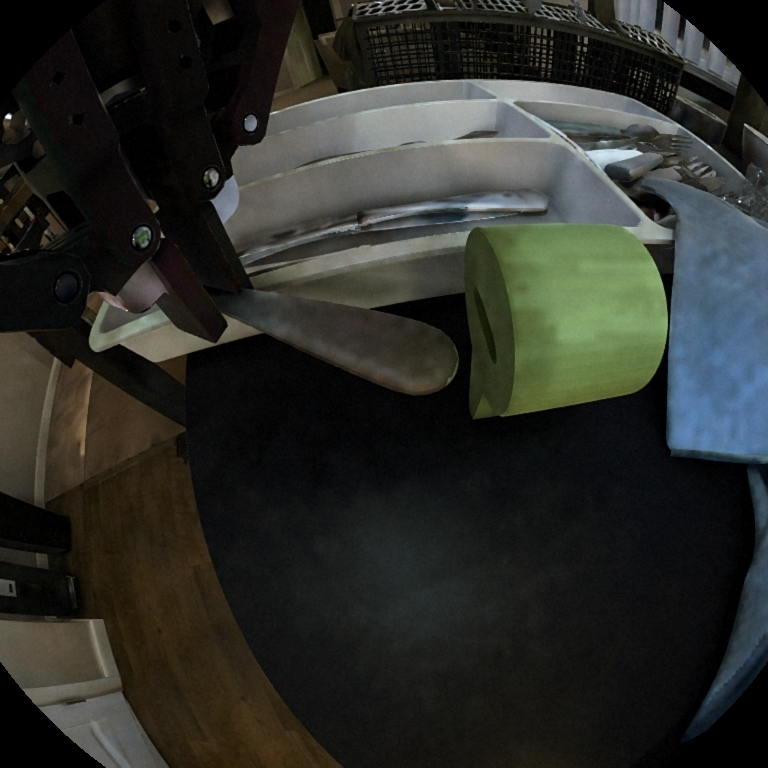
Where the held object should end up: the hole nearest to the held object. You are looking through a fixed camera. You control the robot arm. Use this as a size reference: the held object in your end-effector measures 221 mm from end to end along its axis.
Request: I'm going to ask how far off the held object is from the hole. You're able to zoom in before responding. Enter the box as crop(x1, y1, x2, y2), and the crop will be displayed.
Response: crop(230, 250, 560, 580)
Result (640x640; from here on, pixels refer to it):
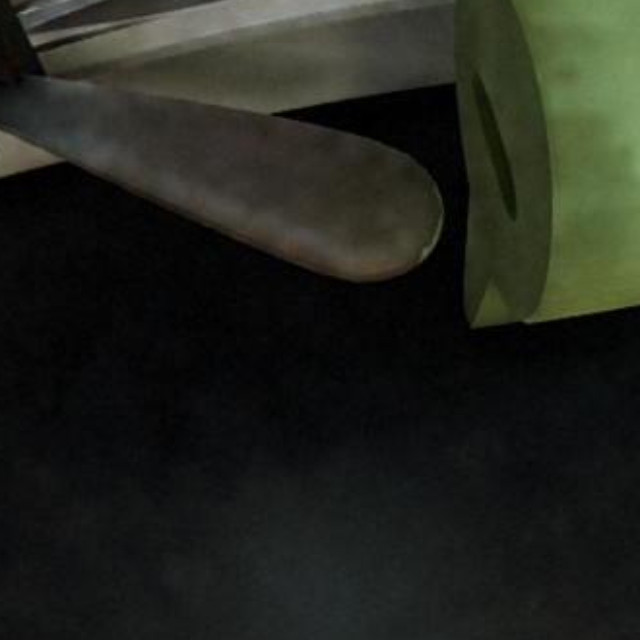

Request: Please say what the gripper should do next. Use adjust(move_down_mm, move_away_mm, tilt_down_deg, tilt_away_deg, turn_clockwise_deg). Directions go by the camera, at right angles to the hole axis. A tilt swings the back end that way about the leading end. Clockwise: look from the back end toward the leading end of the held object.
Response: adjust(-10.8, -1.9, 26, -9, 0)
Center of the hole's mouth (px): (493, 140)
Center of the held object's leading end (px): (440, 233)
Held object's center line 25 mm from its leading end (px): (260, 174)
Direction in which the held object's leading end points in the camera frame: [0.93, 0.32, -0.19]
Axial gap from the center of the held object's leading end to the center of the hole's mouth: 8 mm
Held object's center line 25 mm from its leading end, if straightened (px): (247, 260)
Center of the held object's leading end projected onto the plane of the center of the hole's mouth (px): (501, 225)
